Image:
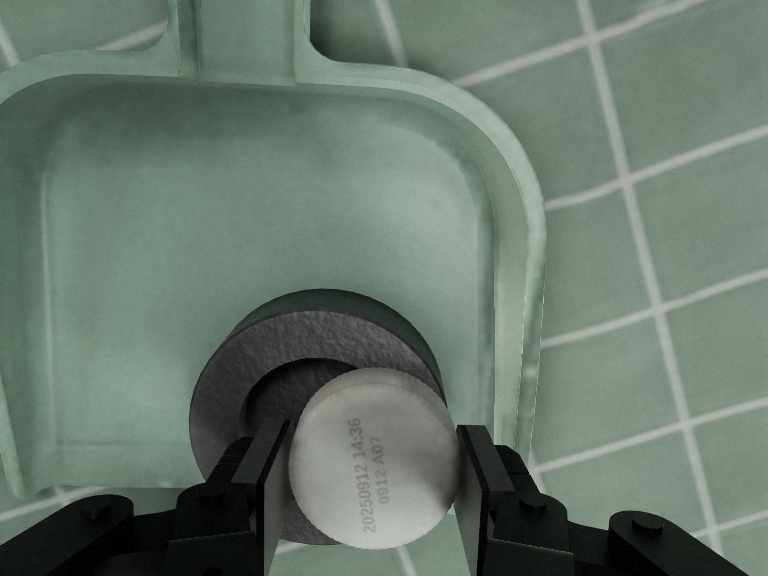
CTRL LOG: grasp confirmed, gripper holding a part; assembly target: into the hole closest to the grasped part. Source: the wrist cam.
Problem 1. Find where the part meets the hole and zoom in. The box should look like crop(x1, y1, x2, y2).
crop(160, 146, 590, 576)
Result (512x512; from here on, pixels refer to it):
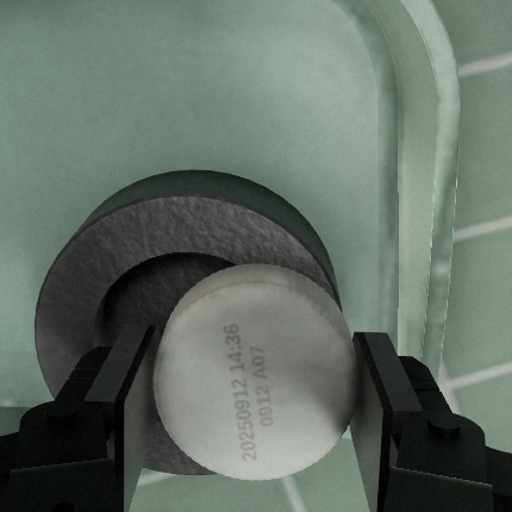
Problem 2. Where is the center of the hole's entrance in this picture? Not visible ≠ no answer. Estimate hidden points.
(189, 343)
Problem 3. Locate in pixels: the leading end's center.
(257, 355)
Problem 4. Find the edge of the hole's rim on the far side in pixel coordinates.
(178, 426)
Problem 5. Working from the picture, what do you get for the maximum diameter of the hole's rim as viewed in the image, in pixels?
194
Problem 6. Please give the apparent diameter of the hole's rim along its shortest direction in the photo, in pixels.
174
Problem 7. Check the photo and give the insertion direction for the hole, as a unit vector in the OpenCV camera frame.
[0.01, -0.25, 0.97]
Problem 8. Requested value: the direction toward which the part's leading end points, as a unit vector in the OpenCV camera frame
[0.01, -0.15, 0.99]
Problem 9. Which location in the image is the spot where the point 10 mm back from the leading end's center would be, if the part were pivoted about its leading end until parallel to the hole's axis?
(256, 380)
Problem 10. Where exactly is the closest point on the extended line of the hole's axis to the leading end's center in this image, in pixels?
(187, 350)
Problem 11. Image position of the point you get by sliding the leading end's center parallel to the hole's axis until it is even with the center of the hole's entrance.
(257, 348)
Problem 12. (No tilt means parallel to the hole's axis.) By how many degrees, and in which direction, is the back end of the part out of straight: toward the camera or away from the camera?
6°, toward the camera
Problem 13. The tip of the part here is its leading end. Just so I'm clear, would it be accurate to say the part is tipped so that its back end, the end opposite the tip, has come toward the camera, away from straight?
Yes
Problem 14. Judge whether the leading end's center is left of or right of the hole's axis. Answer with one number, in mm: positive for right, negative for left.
15.1
